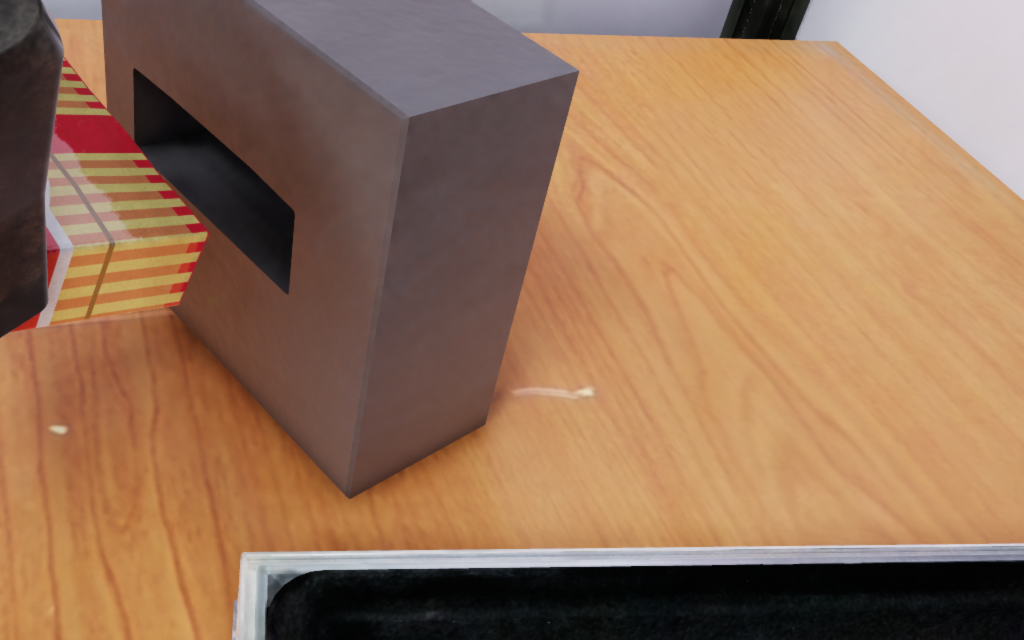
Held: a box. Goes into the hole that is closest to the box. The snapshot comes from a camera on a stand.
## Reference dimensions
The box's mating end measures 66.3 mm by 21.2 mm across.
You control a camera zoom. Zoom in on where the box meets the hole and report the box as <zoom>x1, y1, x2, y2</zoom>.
<zoom>0, 0, 500, 500</zoom>
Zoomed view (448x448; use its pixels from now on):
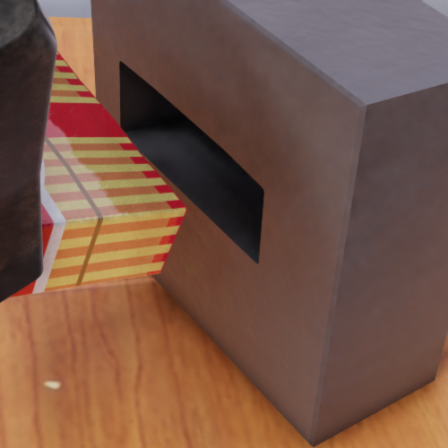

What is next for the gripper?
Swing the box's back end 10° toward the bottom of the picture and 11° to the far side, pivoting on its leading end. Twist it 9° counterclockwise, as seen from its back end. Shift the box 6.1 mm toward the bottom of the picture and 6.8 mm to the far side. Then guide it straight in.
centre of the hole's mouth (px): (185, 157)
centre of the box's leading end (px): (105, 153)
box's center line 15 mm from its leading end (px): (47, 155)
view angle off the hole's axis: 64°
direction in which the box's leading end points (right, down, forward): [0.61, -0.15, 0.78]

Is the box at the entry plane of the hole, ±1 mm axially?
no
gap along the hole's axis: 23.3 mm
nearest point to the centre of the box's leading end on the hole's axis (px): (103, 179)
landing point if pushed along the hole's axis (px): (189, 131)
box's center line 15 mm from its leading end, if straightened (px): (45, 168)
